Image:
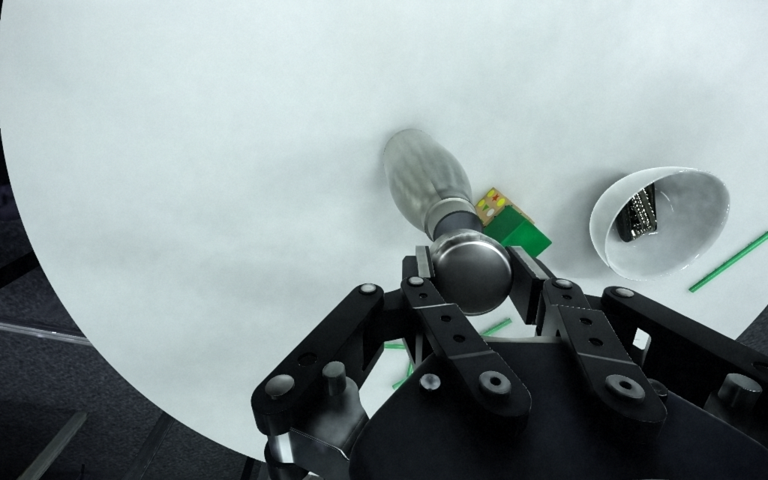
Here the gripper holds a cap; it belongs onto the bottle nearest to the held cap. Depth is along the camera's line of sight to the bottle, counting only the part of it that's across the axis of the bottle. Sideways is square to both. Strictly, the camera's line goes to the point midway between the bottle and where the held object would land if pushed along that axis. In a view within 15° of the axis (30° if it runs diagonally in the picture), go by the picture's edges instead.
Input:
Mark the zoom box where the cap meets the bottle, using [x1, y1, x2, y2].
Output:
[360, 180, 530, 350]
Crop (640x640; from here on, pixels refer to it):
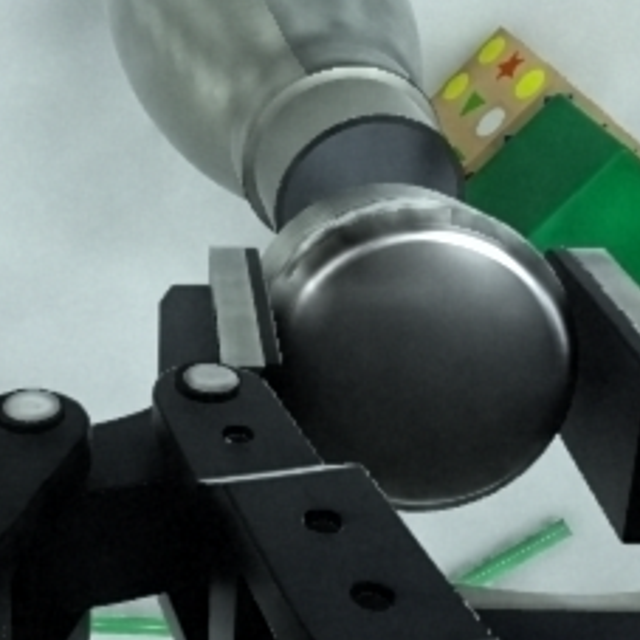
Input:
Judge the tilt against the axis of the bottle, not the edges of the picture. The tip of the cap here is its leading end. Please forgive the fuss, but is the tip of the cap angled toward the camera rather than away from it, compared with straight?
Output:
No
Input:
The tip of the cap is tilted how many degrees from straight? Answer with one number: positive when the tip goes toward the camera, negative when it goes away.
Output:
-19°
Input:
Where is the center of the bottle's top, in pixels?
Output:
(370, 205)
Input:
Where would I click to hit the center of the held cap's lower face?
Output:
(381, 319)
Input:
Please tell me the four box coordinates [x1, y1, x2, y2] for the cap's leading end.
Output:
[244, 183, 521, 451]
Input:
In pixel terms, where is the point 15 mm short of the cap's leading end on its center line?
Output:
(403, 344)
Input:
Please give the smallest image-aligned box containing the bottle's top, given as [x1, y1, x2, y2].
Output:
[274, 114, 465, 289]
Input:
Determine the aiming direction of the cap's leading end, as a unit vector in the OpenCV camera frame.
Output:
[0.05, -0.14, 0.99]
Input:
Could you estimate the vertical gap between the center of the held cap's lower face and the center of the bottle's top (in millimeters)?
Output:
32
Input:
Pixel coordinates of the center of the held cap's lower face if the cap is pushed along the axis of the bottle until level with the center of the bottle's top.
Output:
(328, 222)
